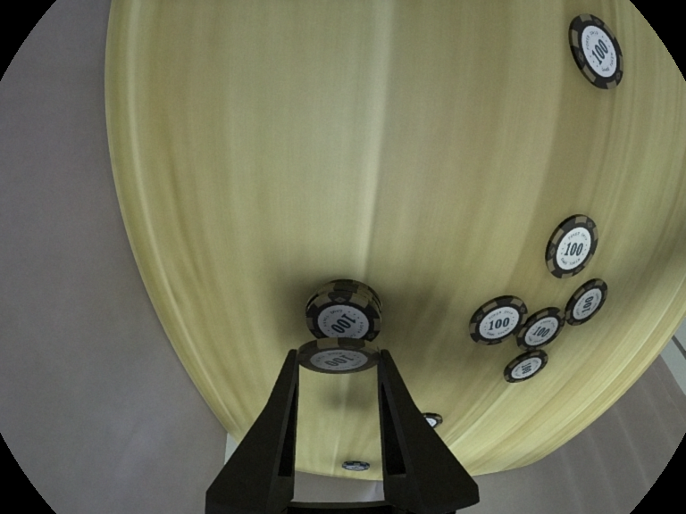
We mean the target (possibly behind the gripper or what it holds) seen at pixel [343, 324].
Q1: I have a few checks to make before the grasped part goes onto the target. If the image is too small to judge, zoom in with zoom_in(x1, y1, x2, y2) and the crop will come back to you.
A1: zoom_in(260, 280, 400, 420)
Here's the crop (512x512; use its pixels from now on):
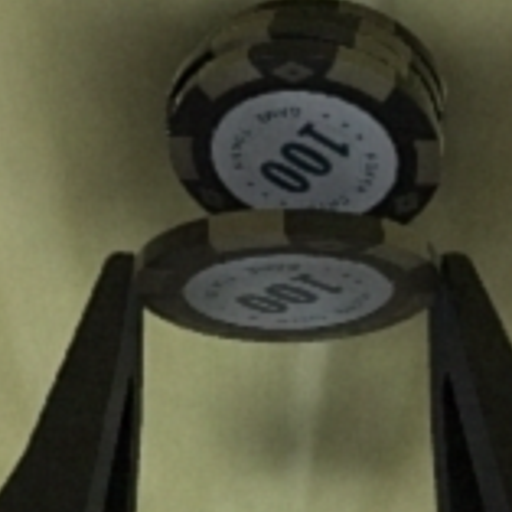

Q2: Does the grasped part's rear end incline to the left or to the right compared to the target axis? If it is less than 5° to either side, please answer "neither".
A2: Right

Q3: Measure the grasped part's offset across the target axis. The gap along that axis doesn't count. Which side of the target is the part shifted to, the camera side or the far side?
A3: The far side, 1.7 mm.

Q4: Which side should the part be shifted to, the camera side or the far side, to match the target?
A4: The camera side, 1.7 mm.

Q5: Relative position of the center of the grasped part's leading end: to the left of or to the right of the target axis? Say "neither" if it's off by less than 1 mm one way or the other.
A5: neither

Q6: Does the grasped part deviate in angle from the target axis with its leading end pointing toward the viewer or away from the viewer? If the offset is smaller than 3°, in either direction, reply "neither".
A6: Toward

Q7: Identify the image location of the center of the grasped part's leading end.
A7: [287, 273]

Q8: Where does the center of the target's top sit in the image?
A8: [303, 162]

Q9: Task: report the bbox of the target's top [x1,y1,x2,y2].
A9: [168, 53, 443, 251]

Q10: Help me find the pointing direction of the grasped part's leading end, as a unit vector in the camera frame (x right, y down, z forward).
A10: [-0.02, -0.72, 0.69]

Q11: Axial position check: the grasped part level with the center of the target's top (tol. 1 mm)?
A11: No

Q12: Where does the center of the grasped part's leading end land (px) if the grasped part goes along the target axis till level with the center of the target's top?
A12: [303, 170]

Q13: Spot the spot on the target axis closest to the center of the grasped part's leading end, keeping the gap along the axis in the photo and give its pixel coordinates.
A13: [286, 265]
